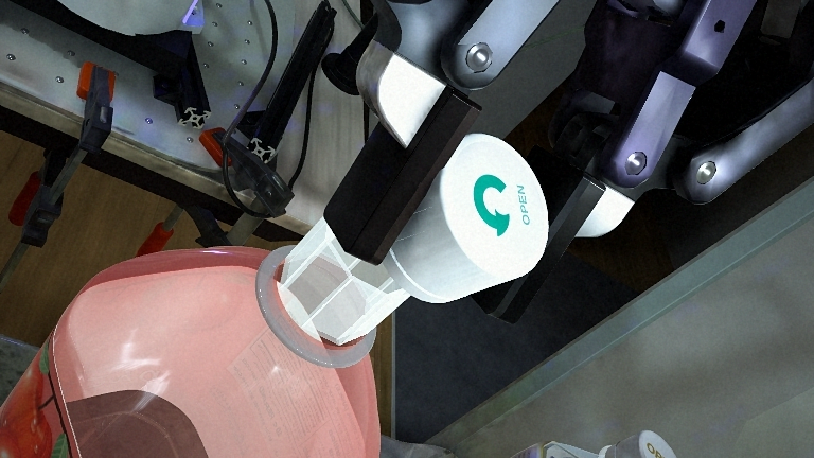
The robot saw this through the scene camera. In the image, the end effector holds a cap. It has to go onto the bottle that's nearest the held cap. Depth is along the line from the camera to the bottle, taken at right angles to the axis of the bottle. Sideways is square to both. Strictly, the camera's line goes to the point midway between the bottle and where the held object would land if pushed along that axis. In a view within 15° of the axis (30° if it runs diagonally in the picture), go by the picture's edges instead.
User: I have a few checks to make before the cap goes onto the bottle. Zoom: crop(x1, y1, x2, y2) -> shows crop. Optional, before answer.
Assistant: crop(220, 70, 530, 380)
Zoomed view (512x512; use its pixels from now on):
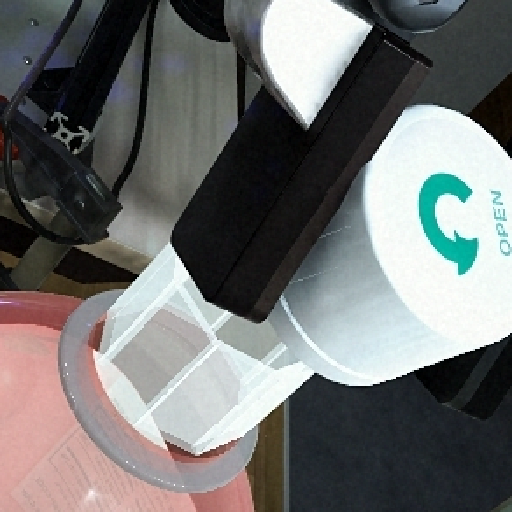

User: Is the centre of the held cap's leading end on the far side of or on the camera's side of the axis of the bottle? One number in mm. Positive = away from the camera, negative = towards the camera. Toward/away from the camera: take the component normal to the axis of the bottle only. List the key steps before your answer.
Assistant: Leading end at (342, 270), bottle at (253, 295)
Gap along the axis ≈ 8.5 mm
Pushed straight on, it lands at (305, 305)
Its miss has a component of 30.3 px away from the camera
Scale that way ≈ 4.3 px/mm
Offset = 30.3 / 4.3 = 7.0 mm
=> 7.0

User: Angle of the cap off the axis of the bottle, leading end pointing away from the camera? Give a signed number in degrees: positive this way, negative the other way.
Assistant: 16

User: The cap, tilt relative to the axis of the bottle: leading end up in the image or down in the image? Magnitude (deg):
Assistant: 13° up

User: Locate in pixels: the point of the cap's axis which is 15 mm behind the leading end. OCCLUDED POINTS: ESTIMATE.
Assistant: (417, 238)

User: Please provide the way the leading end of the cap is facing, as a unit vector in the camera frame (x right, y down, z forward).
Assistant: [-0.60, 0.27, 0.75]

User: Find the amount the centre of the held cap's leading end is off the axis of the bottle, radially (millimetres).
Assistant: 9.1
